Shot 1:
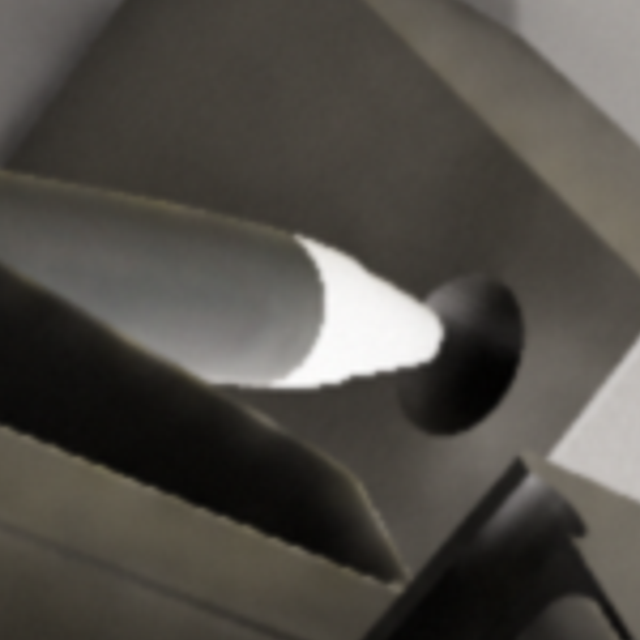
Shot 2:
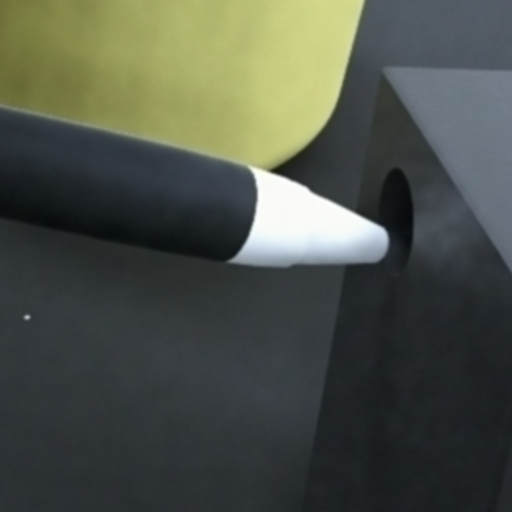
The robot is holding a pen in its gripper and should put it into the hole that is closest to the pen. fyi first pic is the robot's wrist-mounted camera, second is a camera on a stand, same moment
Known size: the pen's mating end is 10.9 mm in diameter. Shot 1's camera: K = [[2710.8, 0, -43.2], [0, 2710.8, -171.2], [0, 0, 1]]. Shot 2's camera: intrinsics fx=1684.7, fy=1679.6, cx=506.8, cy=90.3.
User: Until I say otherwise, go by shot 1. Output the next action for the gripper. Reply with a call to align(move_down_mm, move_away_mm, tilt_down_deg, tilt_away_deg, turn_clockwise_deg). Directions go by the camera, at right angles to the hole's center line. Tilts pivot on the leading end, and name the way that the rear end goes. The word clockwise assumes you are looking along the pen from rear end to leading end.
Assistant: align(0.0, -2.7, -10, 14, 0)
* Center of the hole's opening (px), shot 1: [458, 354]
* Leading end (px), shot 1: [420, 334]
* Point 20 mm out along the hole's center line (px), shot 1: [258, 254]
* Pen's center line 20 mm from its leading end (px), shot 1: [248, 304]
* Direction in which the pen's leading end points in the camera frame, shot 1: [0.69, 0.23, 0.68]
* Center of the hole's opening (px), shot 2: [395, 221]
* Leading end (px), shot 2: [380, 245]
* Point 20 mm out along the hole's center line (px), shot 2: [216, 222]
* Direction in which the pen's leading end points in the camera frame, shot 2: [0.80, 0.24, 0.56]
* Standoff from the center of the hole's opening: 1.5 mm
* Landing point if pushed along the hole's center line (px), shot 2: [393, 245]
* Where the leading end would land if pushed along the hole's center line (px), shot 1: [435, 342]
